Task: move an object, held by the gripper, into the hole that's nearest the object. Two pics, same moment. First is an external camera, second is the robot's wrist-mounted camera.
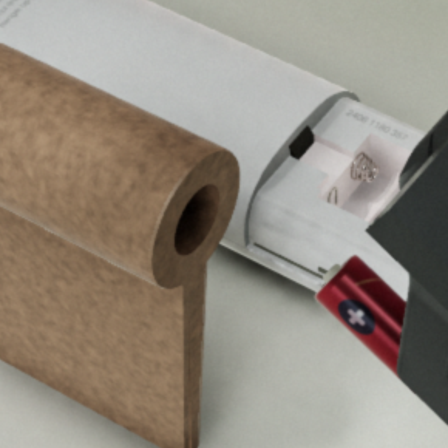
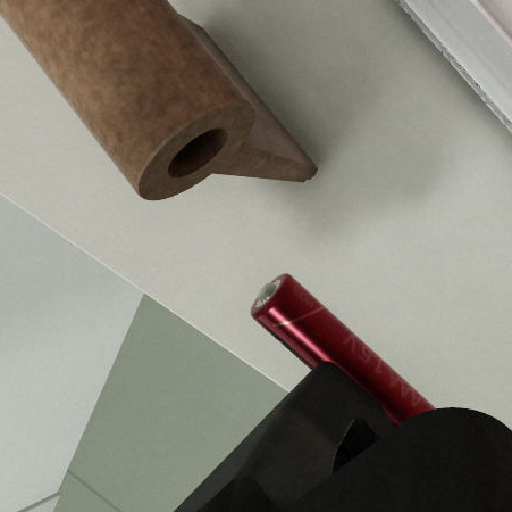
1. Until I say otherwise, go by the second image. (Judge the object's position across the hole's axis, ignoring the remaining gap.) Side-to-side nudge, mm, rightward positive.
5.9 mm
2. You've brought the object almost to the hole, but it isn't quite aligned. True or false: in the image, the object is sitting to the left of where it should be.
True
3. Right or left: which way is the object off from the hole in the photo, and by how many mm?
Left, 5.9 mm
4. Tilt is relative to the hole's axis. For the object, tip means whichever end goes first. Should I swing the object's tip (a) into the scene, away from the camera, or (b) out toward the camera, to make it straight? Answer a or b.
a
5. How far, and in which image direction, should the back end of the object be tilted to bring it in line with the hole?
9° to the left
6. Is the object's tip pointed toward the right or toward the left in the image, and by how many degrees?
Toward the left, 9°
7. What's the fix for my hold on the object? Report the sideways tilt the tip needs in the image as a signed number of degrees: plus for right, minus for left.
9°
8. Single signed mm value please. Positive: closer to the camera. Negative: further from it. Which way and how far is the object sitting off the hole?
6.1
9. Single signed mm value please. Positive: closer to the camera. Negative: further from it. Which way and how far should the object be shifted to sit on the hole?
-6.1
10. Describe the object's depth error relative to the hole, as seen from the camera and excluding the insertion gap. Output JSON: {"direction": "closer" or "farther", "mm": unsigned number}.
{"direction": "closer", "mm": 6.1}
